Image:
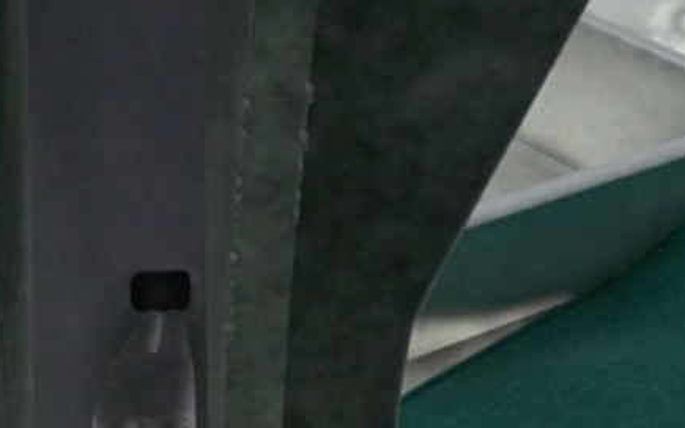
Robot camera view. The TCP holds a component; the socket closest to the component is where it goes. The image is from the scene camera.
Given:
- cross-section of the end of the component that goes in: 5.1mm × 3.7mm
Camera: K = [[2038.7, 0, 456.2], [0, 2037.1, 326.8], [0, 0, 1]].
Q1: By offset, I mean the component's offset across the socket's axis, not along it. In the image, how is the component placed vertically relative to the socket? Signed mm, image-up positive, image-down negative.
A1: -2.1 mm

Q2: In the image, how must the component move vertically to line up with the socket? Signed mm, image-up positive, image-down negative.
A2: +2.1 mm

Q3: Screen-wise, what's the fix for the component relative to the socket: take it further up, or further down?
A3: Take it further up on the screen.

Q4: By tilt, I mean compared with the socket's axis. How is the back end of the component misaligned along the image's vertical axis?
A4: Tilted down

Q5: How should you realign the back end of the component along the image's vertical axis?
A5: Tilt it up

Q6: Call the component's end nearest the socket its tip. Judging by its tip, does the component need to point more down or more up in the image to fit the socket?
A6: down

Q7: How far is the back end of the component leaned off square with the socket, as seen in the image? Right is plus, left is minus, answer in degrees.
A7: -3.2°

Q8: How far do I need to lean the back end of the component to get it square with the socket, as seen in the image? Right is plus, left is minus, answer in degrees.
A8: 3.2°

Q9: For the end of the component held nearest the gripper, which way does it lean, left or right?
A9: left
